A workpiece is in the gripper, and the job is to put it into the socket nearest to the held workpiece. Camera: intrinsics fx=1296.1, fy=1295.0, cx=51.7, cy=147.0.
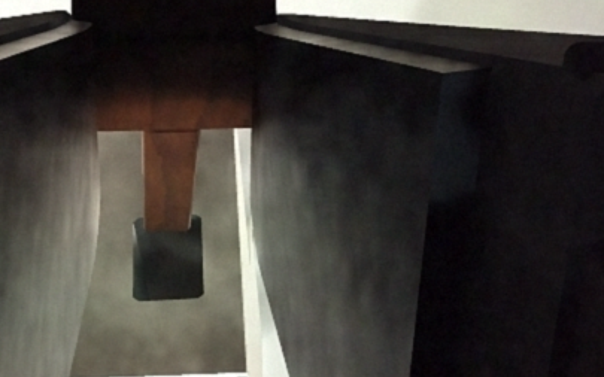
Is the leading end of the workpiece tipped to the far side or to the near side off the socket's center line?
Far side
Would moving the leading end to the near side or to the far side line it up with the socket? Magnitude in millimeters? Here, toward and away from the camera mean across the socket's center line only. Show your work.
Leading end at (166, 212), socket at (167, 257)
Gap along the axis ≈ 16.6 mm
Pushed straight in, it lands at (178, 279)
Its miss has a component of 24.1 px to the near side
Scale that way ≈ 5.98 px/mm
Offset = 24.1 / 5.98 = 4.0 mm
So: 4.0 mm to the far side
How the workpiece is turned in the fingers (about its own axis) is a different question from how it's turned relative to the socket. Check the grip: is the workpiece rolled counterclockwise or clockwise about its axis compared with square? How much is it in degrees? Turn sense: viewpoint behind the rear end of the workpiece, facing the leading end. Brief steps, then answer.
Across its leading end, its midline runs from (143, 213) to (189, 212)
Square in the fingers, that would run from (143, 212) to (189, 212)
So it's rolled about 0°
So: 0°
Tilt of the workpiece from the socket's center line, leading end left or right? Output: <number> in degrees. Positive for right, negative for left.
-4
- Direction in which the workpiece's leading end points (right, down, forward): [0.07, 0.38, 0.92]
